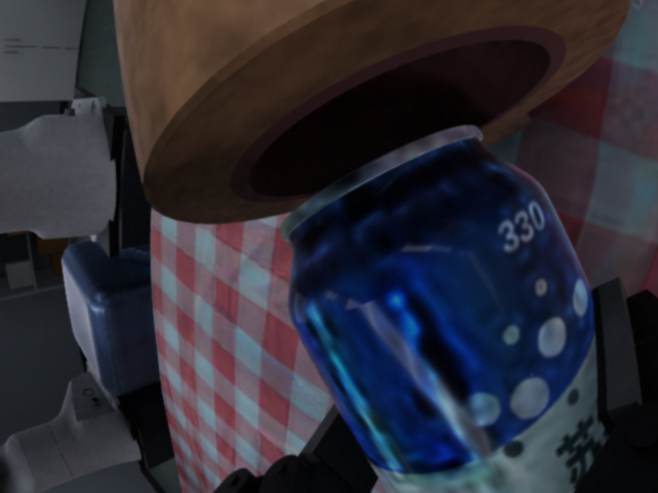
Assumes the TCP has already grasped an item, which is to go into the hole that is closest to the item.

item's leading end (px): (380, 182)
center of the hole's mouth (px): (405, 133)
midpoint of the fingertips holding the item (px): (488, 359)
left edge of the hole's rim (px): (264, 194)
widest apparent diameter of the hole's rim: 326 px
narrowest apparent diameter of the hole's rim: 92 px
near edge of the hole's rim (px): (393, 68)
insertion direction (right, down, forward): [-0.37, -0.92, 0.15]
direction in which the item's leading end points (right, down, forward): [-0.45, -0.88, 0.15]
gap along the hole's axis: 6 mm
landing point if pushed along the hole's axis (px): (371, 160)
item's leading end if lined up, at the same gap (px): (416, 157)

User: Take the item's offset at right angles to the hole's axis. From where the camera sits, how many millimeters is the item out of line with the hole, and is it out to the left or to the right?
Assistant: 10 mm, to the left

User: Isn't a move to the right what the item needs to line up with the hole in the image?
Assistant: Yes

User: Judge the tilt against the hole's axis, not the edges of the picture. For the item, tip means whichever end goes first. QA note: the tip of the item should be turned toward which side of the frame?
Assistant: Right

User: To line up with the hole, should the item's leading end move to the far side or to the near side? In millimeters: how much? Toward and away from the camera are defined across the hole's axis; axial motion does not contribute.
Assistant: 12 mm to the near side
